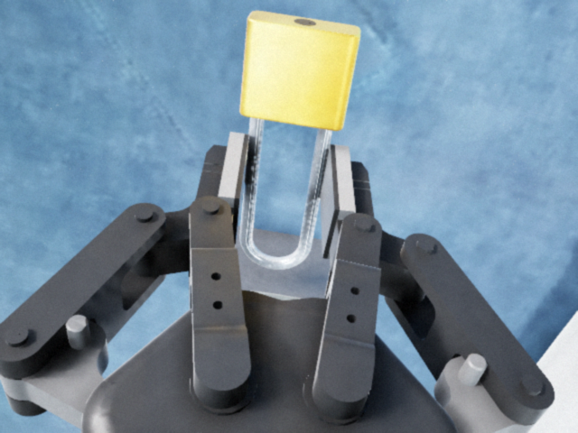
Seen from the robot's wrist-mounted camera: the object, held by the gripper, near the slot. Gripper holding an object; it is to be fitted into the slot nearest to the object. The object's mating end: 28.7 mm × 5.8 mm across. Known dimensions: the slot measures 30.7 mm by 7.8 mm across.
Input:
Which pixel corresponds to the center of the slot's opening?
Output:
[286, 303]

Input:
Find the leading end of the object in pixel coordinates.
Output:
[271, 267]

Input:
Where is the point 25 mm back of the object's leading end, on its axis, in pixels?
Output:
[278, 217]

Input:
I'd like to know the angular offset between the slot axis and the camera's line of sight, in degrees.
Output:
48

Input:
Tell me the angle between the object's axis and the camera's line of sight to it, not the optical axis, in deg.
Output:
51

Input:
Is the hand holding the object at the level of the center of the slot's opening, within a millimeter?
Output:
No

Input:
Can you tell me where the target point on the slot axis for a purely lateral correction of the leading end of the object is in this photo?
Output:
[289, 283]

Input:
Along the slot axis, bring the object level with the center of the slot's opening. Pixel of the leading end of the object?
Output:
[269, 286]

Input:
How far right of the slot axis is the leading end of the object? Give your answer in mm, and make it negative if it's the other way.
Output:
-8.1

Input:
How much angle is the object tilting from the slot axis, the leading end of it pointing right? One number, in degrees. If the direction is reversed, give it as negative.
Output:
1

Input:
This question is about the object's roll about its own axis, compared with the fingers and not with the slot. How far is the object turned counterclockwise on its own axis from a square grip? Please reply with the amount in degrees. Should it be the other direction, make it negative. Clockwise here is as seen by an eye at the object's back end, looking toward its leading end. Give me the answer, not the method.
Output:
-6

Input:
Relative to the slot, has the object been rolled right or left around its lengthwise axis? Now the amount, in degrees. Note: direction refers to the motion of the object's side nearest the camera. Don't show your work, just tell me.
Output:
1° left

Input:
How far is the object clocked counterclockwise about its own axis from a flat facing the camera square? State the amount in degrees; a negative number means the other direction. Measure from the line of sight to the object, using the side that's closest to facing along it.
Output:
-3

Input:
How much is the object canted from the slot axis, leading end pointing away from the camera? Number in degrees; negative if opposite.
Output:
0

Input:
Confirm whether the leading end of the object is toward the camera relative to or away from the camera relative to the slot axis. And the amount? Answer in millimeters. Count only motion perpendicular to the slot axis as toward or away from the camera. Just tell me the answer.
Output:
8.2 mm away
